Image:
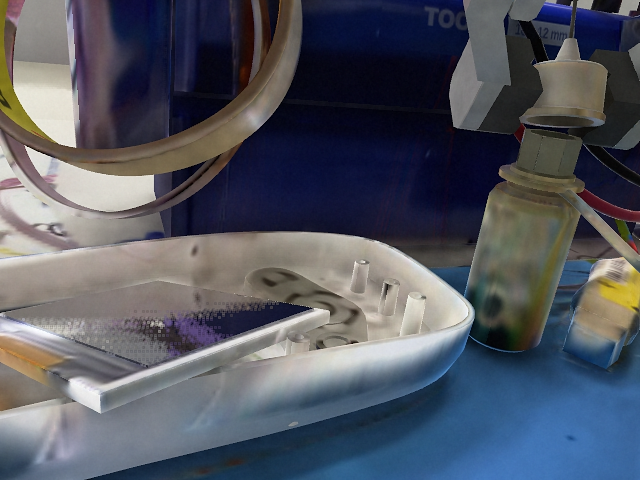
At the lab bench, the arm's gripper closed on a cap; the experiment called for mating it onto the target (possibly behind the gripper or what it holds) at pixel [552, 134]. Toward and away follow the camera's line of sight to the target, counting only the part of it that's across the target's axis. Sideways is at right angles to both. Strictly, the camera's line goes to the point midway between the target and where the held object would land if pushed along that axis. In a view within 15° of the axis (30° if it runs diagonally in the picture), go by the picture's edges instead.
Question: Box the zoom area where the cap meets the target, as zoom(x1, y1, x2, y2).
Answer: zoom(440, 0, 640, 200)
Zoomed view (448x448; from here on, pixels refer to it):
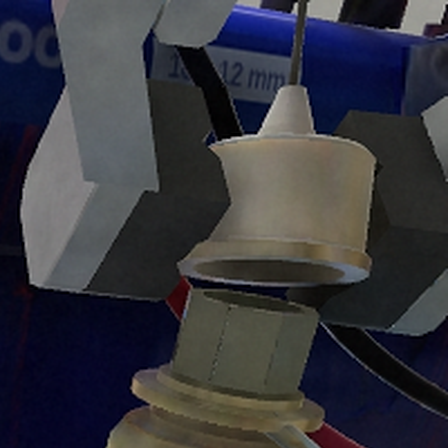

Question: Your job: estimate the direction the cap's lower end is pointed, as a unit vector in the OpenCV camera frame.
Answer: [-0.10, 0.99, 0.09]

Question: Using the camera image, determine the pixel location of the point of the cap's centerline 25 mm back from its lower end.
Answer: [300, 33]

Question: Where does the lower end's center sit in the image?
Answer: [266, 271]

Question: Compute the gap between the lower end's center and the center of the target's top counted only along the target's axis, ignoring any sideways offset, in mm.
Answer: 3.0 mm

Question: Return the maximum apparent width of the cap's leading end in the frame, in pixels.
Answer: 198 px

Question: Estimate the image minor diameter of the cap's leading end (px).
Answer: 30 px

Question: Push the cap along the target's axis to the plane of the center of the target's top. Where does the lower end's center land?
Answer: [259, 299]

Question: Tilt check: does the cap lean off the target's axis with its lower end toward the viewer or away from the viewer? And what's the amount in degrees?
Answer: toward, 15.2 deg

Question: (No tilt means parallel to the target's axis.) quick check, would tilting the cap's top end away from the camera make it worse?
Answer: yes

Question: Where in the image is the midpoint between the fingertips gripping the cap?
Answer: [207, 277]

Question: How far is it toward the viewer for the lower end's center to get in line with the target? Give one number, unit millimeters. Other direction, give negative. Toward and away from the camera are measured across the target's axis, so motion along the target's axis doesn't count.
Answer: 2.6

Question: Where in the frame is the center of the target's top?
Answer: [252, 301]

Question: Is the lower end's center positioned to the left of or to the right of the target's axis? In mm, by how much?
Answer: right, 0.5 mm

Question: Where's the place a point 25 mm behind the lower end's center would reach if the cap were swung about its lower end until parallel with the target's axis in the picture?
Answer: [337, 20]
